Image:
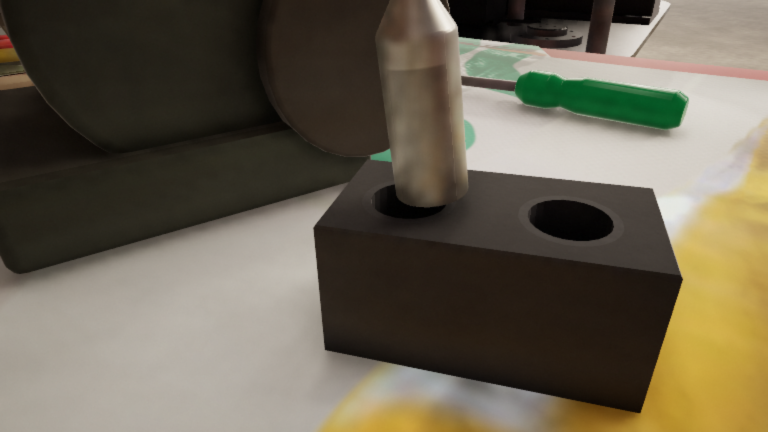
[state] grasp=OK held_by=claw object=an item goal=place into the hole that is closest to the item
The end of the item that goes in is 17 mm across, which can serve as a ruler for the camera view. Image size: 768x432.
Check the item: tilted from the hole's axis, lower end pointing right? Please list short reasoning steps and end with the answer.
Lower end at [432, 191]
30 mm back along its center line: [418, 61]
If it were straight, that would be at [436, 61]
The difference has a component of 17.4 px left
At about 4.87 px/mm, that's 17.4 / 4.87 = 3.6 mm
Its top leans asin(3.6 / 30) = 7° that way, so its lower end points right
Answer: yes

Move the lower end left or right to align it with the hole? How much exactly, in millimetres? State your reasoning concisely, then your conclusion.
Lower end at [432, 191], hole at [408, 199]
Gap along the axis ≈ 2.9 mm
Pushed straight in, it lands at [431, 202]
Its miss has a component of 22.9 px right
Scale that way ≈ 4.23 px/mm
Offset = 22.9 / 4.23 = 5.4 mm
Answer: left, 5.4 mm

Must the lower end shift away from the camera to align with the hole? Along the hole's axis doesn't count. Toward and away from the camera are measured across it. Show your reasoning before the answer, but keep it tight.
Lower end at [432, 191], hole at [408, 199]
Gap along the axis ≈ 2.9 mm
Pushed straight in, it lands at [431, 202]
Its miss has a component of 2.3 px toward the camera
Scale that way ≈ 1.96 px/mm
Offset = 2.3 / 1.96 = 1.2 mm
Answer: yes
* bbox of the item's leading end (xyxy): [396, 176, 468, 208]
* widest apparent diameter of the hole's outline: 76 px
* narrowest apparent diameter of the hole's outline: 36 px
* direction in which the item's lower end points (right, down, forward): [0.13, 0.87, 0.47]
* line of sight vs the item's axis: 64 degrees
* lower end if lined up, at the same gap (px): [409, 189]
